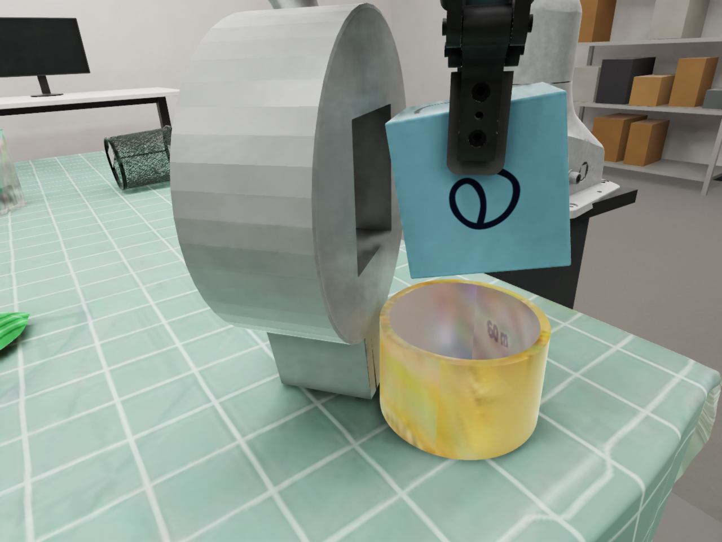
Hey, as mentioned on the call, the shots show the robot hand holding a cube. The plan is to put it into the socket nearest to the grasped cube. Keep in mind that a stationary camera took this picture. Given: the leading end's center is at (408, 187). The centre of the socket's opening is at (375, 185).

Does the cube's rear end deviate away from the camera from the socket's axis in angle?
Yes
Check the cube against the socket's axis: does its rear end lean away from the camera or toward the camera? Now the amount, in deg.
2° away
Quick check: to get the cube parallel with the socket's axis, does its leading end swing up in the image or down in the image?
Up
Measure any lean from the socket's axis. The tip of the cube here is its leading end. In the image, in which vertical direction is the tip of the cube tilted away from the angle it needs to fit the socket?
Down
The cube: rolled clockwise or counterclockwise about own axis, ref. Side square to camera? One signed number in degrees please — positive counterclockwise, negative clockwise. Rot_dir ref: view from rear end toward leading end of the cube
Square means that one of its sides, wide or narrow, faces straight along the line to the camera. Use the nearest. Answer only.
13
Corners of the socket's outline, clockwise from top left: (351, 119), (390, 103), (391, 230), (357, 277)
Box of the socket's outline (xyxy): [351, 103, 391, 277]
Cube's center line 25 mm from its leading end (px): (459, 180)
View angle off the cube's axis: 81°
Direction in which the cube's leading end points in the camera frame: [-0.96, 0.09, 0.28]
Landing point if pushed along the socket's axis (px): (375, 186)
